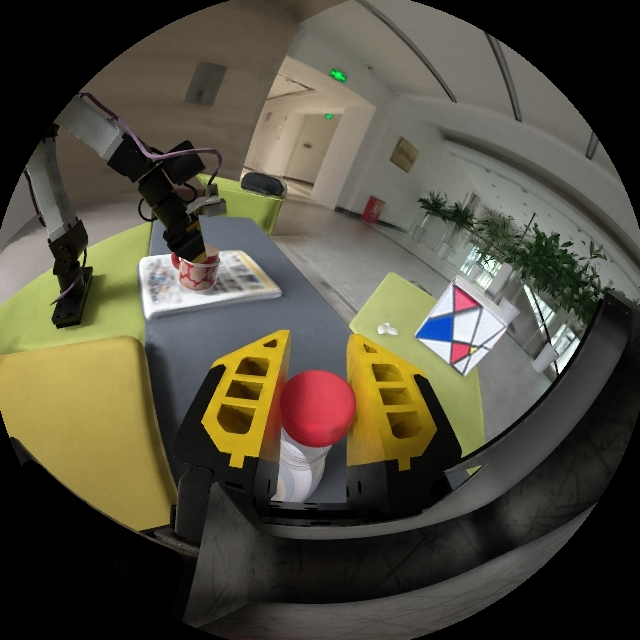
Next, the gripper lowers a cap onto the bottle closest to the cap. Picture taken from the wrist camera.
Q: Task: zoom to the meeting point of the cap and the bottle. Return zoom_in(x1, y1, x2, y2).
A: zoom_in(250, 380, 360, 490)
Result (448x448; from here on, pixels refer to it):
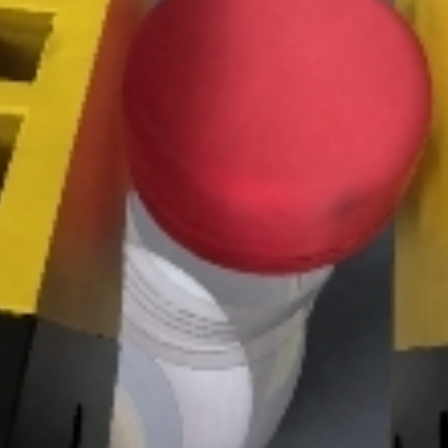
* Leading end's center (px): [269, 149]
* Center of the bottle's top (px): [232, 213]
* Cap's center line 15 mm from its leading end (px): [279, 76]
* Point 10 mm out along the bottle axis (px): [259, 180]
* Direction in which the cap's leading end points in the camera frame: [-0.08, 0.80, 0.59]
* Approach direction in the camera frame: [-0.34, 0.75, 0.57]
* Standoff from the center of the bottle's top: 13 mm
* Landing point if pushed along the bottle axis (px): [234, 195]
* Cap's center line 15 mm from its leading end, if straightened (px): [318, 82]
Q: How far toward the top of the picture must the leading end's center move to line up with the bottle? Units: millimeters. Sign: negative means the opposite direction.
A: -2
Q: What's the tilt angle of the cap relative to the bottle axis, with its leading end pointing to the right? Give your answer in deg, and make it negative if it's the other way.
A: 15
